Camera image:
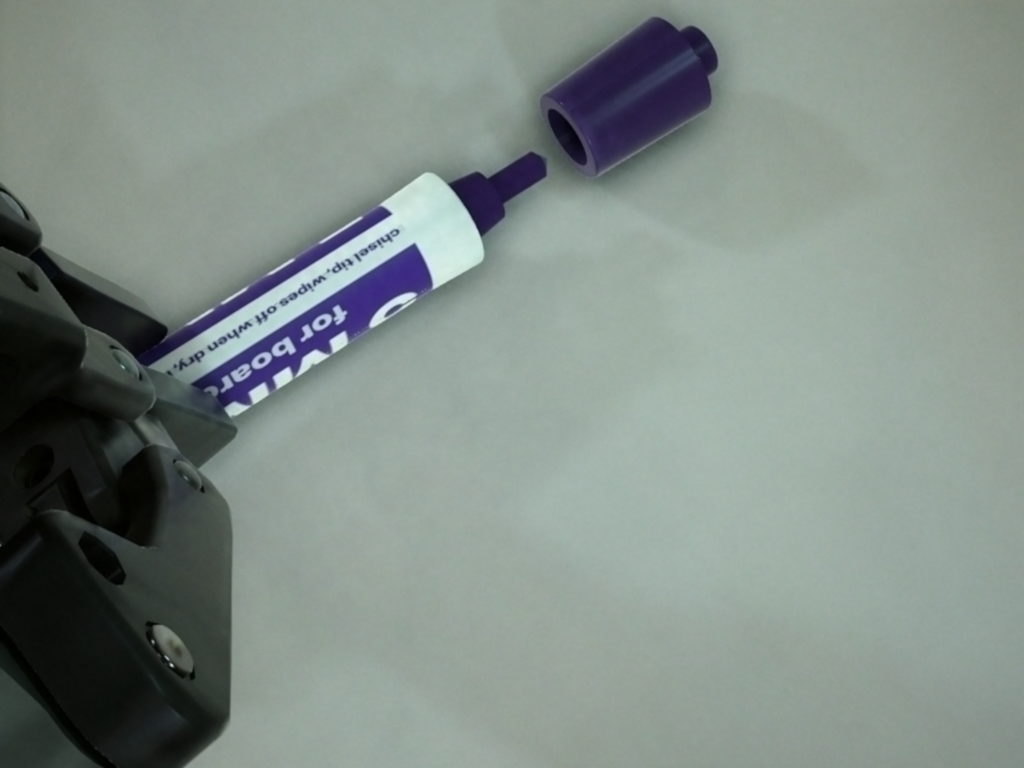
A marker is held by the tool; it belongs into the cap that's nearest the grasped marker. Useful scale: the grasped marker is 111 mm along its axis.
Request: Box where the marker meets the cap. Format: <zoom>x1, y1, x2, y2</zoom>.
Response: <zoom>420, 30, 670, 280</zoom>
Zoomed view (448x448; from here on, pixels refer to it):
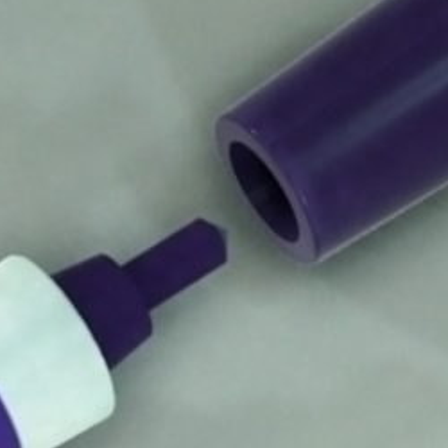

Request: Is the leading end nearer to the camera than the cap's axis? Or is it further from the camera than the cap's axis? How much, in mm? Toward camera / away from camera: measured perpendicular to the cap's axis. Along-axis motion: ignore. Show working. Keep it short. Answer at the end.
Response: Leading end at x=228, y=230, cap at x=263, y=192
Gap along the axis ≈ 5.7 mm
Pushed straight in, it lands at x=277, y=197
Its miss has a component of 8.0 px nearer to the camera
Scale that way ≈ 3.18 px/mm
Offset = 8.0 / 3.18 = 2.5 mm
Answer: 2.5 mm nearer

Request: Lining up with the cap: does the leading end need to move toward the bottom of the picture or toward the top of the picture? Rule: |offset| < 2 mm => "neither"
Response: neither

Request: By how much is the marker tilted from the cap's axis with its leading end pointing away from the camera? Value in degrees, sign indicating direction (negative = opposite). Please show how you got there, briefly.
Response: If it were straight, the marker would be seen about 74° from end-on
It's seen about 70° from end-on
Its tail end leans 74 - 70 = 4° nearer to the camera, so its leading end points further from the camera
Answer: 4

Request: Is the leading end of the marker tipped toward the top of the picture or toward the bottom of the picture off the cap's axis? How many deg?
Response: 1° down
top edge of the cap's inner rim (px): x=231, y=141
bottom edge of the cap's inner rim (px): x=296, y=242
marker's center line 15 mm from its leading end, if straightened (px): x=97, y=316
